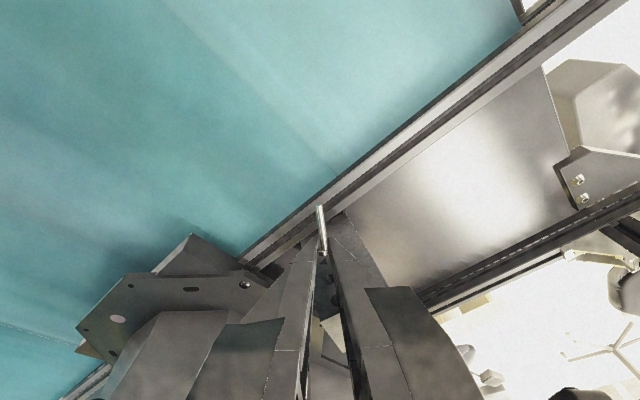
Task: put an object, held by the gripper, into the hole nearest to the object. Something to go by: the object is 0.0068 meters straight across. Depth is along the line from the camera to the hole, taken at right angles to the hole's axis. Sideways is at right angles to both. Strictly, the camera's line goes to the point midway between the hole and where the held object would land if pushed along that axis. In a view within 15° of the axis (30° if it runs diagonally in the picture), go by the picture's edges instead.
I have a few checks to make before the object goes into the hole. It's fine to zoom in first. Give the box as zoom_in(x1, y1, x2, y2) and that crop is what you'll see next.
zoom_in(280, 190, 400, 310)
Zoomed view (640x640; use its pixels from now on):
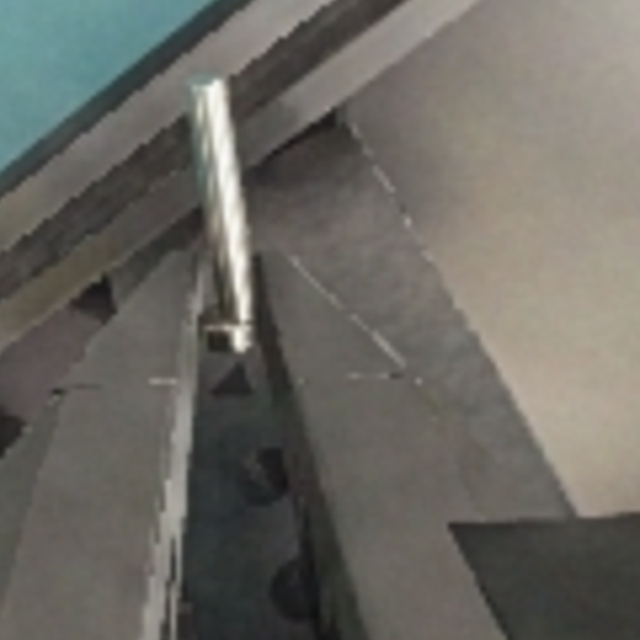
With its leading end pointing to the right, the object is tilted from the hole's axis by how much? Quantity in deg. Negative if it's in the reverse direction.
-19
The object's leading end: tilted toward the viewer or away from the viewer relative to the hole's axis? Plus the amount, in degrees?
toward, 15 deg
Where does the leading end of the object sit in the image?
[231, 339]
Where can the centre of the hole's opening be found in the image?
[265, 477]
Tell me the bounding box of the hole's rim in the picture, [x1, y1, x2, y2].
[234, 449, 295, 506]
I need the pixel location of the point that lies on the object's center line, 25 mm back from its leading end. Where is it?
[196, 111]
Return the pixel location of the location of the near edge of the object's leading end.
[243, 352]
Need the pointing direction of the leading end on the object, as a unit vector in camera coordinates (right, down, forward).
[0.14, 0.96, 0.25]
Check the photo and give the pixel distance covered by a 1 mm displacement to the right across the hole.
8.9
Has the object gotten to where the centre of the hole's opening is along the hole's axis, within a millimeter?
no
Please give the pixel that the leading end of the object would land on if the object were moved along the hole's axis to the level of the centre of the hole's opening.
[301, 462]
